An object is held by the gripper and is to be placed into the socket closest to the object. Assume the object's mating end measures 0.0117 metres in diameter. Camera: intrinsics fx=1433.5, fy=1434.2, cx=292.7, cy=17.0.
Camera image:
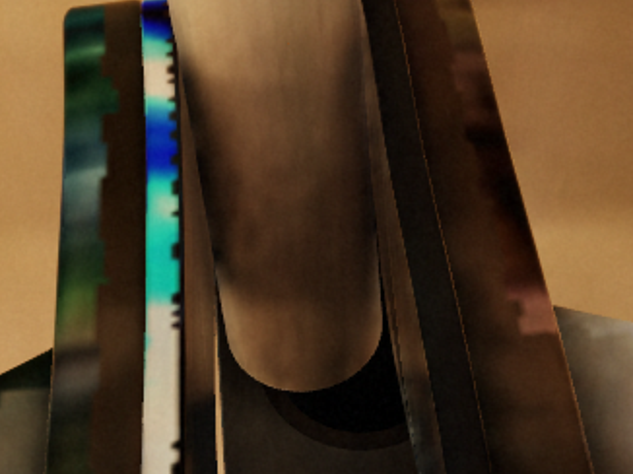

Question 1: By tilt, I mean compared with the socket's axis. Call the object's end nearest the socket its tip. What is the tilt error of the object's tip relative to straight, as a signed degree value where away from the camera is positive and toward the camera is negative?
-9°
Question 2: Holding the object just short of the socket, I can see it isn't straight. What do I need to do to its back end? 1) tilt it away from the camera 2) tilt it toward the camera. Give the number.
2
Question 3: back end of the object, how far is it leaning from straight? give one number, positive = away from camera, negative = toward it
+9°
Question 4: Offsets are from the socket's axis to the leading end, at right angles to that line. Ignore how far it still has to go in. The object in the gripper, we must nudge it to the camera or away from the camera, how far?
To the camera, 1.5 mm.
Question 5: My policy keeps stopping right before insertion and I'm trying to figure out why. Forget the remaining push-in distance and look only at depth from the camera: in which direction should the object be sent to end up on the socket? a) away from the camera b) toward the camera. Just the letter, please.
b
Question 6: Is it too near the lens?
No
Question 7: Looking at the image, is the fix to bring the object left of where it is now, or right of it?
The fix is to bring it right.
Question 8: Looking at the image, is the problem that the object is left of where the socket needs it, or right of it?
It's left of it.
